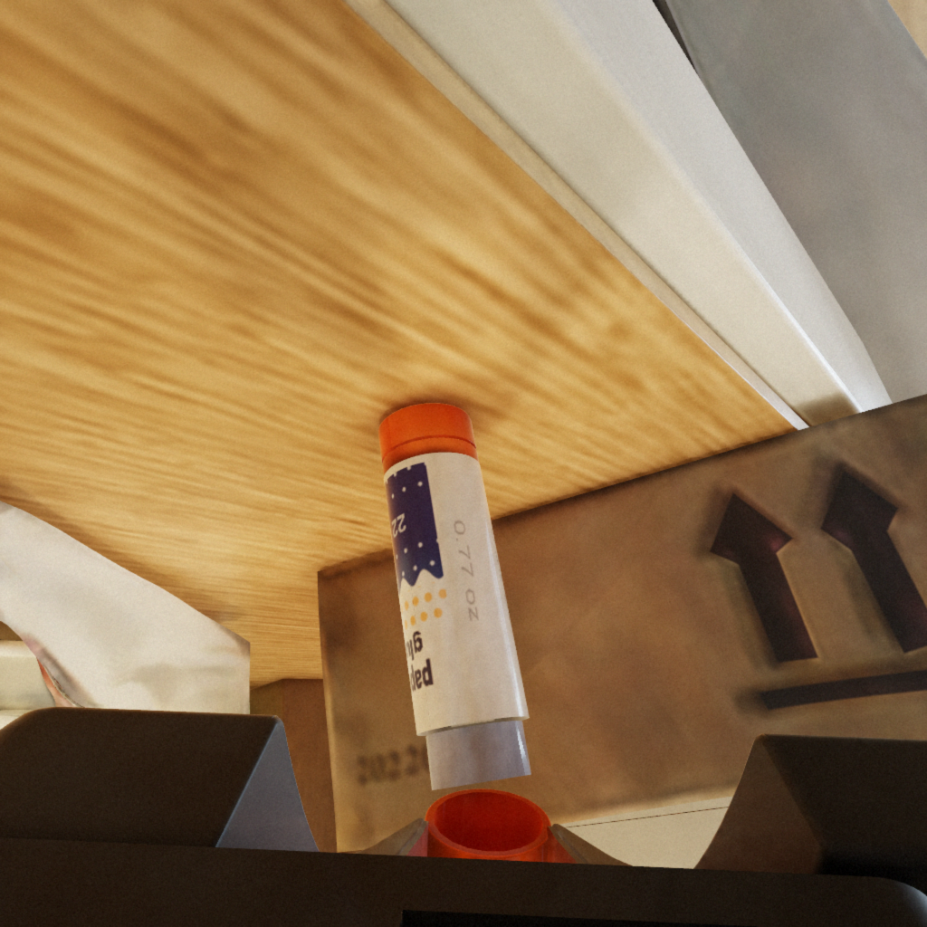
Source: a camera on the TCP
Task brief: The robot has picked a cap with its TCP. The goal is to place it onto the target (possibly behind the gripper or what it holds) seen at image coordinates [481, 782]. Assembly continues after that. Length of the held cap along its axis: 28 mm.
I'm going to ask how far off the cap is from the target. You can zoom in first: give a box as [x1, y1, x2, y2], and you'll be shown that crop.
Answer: [400, 717, 610, 927]
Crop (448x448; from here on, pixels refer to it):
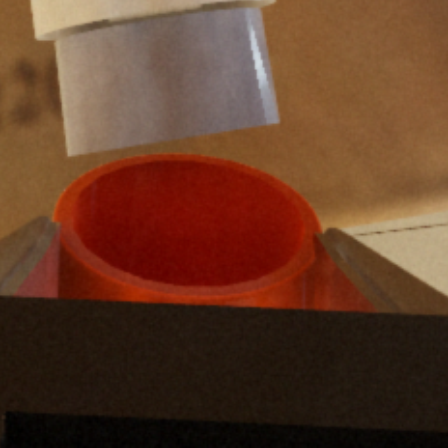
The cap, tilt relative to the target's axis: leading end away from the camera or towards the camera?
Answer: Towards
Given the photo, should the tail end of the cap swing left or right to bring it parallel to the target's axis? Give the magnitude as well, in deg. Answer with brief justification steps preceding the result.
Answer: Leading end at (187, 218)
10 mm back along its center line: (182, 317)
If it were straight, that would be at (204, 333)
The difference has a component of 19.1 px left
At about 10.18 px/mm, that's 19.1 / 10.18 = 1.9 mm
Its tail end leans asin(1.9 / 10) = 11° that way, so its leading end points right
Answer: 11 degrees right
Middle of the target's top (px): (174, 139)
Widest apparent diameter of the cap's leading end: 270 px
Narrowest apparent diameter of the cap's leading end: 145 px
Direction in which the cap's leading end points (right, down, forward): [0.05, -1.00, -0.02]
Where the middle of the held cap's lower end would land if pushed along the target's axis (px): (176, 139)
